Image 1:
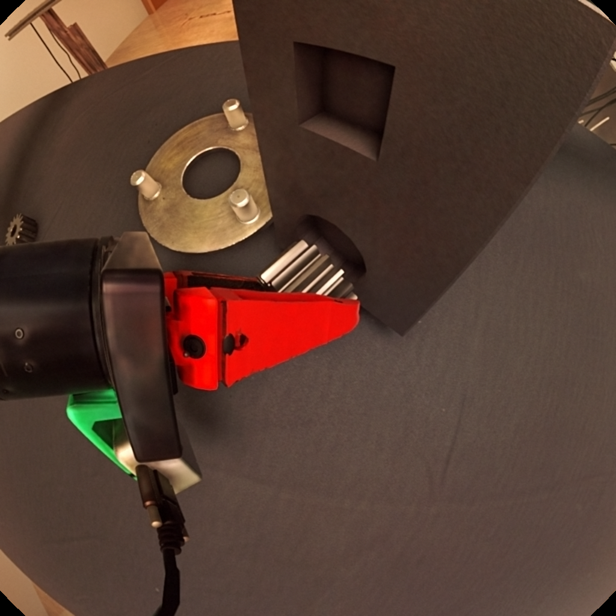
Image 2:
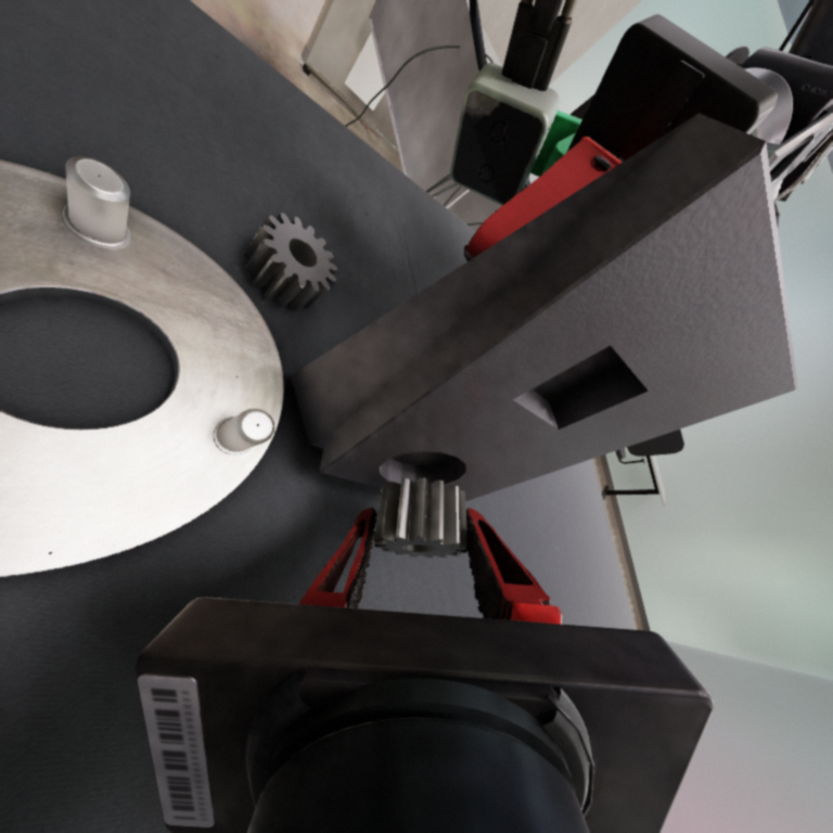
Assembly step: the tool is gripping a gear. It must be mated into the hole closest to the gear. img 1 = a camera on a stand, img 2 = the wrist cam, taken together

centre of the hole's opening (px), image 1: (329, 250)
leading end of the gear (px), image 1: (324, 274)
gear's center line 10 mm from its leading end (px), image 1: (310, 288)
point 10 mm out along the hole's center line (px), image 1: (316, 264)
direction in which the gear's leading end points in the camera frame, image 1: [0.70, -0.68, 0.21]
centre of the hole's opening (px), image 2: (422, 471)
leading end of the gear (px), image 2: (423, 494)
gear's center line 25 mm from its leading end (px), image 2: (420, 548)
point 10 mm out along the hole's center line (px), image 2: (423, 490)
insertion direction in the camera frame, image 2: [-0.02, -0.83, 0.56]
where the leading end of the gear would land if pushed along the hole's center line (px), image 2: (422, 477)
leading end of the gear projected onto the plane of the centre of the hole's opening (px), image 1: (336, 261)
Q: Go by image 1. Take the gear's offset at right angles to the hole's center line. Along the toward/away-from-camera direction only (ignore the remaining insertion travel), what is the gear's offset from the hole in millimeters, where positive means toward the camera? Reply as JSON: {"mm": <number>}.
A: {"mm": -3.8}
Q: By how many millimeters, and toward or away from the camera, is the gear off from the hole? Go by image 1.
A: 3.8 mm away from the camera.
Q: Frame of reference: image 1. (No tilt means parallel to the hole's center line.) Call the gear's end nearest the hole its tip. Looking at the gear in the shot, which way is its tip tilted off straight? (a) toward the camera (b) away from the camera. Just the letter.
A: a
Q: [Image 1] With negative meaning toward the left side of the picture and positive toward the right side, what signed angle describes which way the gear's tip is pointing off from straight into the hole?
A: +4°
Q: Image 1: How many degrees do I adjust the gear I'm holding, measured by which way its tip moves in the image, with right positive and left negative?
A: -4°
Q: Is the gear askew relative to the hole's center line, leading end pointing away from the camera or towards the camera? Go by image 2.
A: away
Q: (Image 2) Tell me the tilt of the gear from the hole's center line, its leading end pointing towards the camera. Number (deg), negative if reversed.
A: -2
